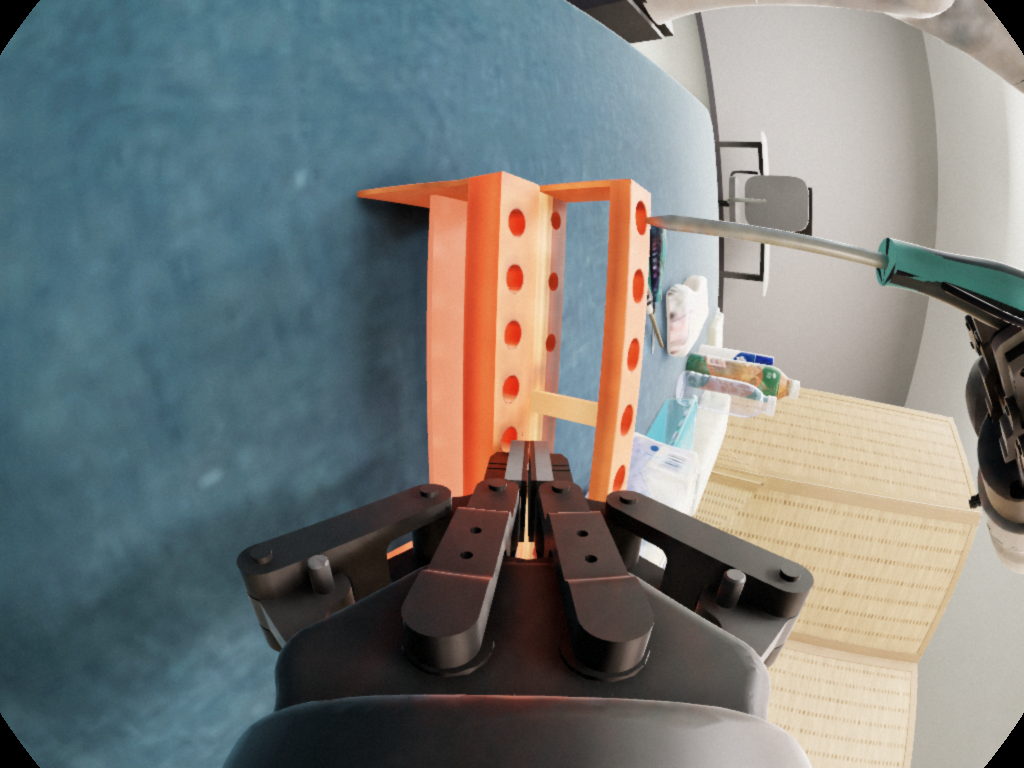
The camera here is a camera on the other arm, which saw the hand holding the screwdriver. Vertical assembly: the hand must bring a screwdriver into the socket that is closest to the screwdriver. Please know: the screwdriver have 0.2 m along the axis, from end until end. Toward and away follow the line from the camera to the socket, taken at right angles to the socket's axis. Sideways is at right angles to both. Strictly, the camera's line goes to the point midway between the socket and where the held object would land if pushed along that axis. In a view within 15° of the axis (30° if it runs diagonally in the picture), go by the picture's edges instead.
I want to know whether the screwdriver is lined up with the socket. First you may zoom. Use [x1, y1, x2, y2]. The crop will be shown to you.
[600, 180, 700, 280]
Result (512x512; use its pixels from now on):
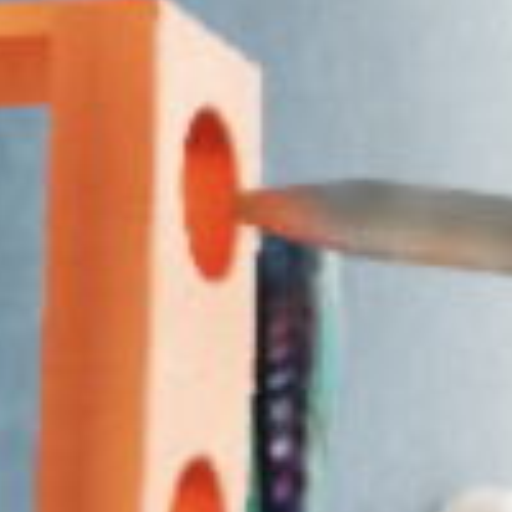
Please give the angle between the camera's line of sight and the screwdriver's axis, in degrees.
84.2
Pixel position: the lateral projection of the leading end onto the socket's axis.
x=223, y=194
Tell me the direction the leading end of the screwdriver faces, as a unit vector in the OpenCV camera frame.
[-0.92, -0.16, 0.37]
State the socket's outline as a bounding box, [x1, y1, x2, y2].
[183, 107, 240, 281]
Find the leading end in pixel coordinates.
x=230, y=206
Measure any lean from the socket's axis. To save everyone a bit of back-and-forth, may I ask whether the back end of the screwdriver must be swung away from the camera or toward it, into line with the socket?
Toward
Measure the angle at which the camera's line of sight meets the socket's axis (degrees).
71.1
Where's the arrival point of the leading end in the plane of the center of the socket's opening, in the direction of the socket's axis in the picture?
x=220, y=206
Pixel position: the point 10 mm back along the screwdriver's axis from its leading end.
x=370, y=219
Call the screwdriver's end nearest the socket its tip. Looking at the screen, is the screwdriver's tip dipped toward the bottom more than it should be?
No
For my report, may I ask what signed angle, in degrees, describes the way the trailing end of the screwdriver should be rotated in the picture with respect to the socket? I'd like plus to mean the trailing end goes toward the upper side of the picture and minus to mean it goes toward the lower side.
+4.6°
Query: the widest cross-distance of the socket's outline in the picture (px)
174
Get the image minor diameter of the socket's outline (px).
56
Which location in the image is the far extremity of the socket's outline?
x=240, y=195
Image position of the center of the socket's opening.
x=213, y=194
